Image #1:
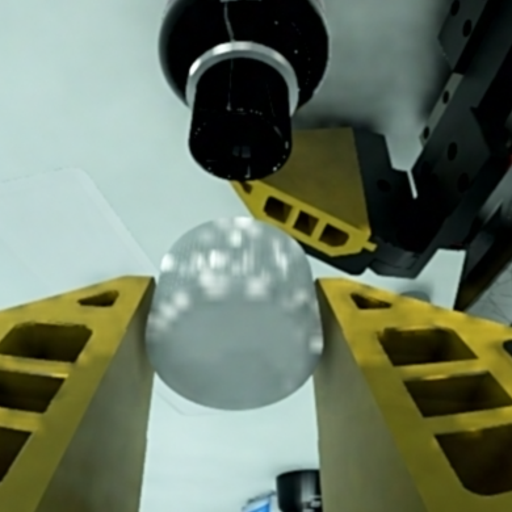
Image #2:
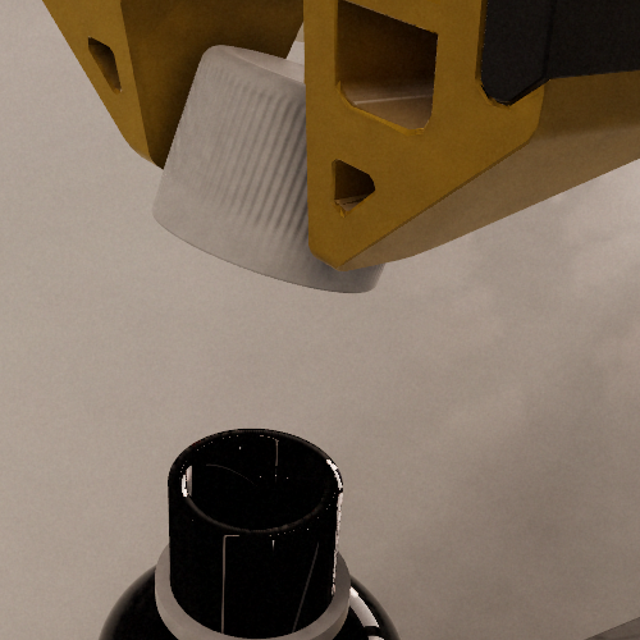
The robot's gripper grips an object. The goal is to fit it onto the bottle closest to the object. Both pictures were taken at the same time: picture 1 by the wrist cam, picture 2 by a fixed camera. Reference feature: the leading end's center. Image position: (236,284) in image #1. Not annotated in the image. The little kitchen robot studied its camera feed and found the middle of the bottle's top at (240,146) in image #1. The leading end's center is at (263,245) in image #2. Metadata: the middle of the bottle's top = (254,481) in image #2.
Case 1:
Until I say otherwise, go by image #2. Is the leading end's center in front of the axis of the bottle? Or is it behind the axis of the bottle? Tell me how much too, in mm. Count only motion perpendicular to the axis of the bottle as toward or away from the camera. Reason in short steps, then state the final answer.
Image #2: leading end at (263,245), bottle at (254,481)
Image #1: leading end at (236,284), bottle at (240,146)
Let g be the gap along the axis, d the offset away from image #2's camera, and s the offset to the right in image #2
s ≈ 0.2 mm
In image #2 it looks 27.3 mm out along the axis: 0.76 g + 0.65 d = 27.3
In image #1 it looks 24.9 mm out along the axis: 0.68 g - 0.48 d - 0.55 s = 24.9
Solving: g = 36.4 mm, d = -0.5 mm
=> in front, 0.5 mm

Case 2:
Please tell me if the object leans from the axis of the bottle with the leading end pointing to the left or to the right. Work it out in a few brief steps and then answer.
Leading end at (263,245)
10 mm back along its center line: (293,163)
If it were straight, that would be at (265,166)
The difference has a component of 27.8 px to the right
At about 9.05 px/mm, that's 27.8 / 9.05 = 3.1 mm
Its tail end leans asin(3.1 / 10) = 18° that way, so its leading end points to the left
=> left

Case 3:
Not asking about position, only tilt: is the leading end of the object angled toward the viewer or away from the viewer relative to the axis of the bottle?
toward
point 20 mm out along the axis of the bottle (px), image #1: (237,215)
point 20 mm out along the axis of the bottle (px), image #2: (258,358)
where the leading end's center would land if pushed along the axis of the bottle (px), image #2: (255,483)
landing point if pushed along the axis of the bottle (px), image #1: (241,146)

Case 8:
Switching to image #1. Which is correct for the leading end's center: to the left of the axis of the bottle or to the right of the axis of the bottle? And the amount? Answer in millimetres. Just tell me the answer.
right, 0.4 mm

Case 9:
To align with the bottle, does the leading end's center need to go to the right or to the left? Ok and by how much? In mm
left, 0.4 mm
